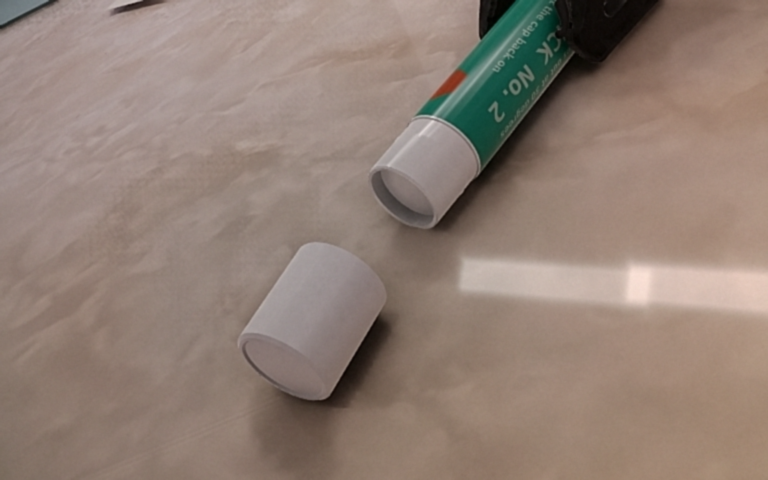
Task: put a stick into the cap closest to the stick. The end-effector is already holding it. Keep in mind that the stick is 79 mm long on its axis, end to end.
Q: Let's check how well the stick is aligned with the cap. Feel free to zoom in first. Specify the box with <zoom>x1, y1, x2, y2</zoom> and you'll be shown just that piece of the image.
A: <zoom>210, 30, 600, 420</zoom>
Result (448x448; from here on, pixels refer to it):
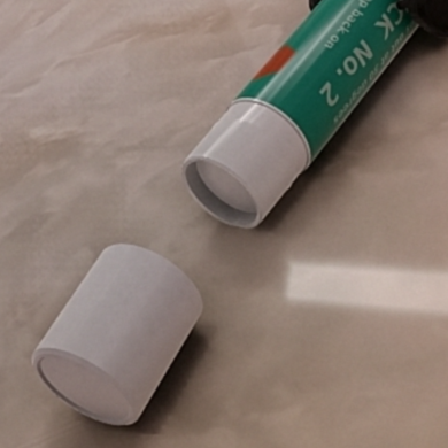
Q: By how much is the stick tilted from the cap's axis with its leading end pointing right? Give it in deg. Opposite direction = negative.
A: -7
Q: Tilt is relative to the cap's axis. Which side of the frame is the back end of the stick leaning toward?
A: Right
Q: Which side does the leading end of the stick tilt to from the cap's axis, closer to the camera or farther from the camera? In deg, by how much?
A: farther, 8°
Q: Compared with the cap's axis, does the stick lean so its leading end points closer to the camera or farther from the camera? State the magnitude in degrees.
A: farther, 8°
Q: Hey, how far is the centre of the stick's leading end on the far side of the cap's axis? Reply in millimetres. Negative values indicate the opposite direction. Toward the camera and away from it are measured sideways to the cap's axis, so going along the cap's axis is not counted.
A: 0.4
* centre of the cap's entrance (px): [150, 284]
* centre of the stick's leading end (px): [220, 194]
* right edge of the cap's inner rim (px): [197, 314]
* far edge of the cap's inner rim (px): [137, 306]
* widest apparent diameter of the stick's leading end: 98 px
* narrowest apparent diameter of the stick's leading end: 47 px
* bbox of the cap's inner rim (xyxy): [103, 246, 199, 320]
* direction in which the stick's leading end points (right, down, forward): [-0.57, 0.70, -0.43]
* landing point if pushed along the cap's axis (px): [158, 291]
